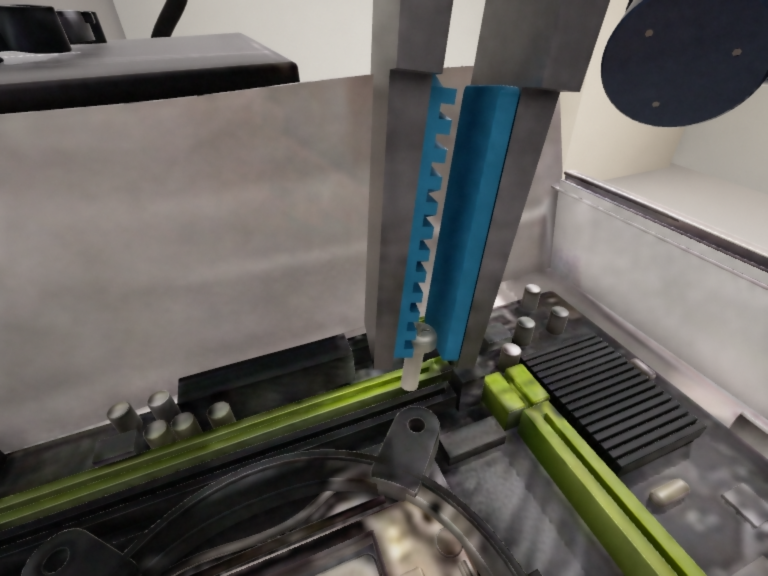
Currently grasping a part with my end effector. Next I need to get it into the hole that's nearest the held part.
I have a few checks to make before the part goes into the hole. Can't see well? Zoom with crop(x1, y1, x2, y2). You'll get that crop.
crop(330, 270, 510, 450)
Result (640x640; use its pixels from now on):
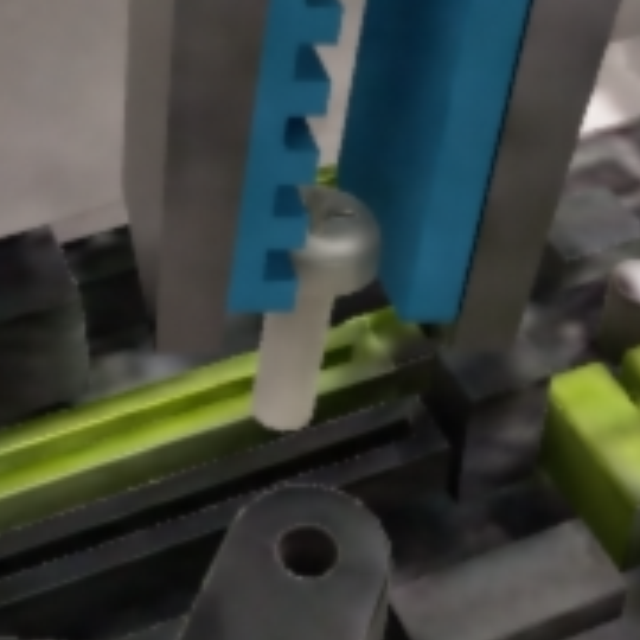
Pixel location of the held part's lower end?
(280, 414)
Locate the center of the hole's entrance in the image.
(307, 551)
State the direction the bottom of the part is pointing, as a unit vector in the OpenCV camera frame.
[-0.11, 0.89, 0.45]
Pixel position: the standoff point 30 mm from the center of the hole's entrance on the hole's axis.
(318, 247)
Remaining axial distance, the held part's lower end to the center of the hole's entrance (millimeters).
17 mm
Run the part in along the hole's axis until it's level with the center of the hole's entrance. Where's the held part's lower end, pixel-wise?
(278, 573)
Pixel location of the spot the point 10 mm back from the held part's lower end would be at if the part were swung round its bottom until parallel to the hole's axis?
(281, 303)
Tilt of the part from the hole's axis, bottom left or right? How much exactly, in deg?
7° left
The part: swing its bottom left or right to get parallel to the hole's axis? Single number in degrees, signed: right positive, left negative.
7
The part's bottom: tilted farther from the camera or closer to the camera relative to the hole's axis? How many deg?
10° closer
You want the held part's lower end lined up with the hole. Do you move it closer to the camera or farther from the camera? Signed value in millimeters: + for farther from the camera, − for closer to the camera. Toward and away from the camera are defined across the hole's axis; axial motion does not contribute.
2
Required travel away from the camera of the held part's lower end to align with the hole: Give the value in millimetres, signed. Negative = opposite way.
2
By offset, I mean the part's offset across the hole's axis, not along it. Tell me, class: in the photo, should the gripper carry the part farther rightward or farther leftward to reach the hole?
It should carry it farther rightward.
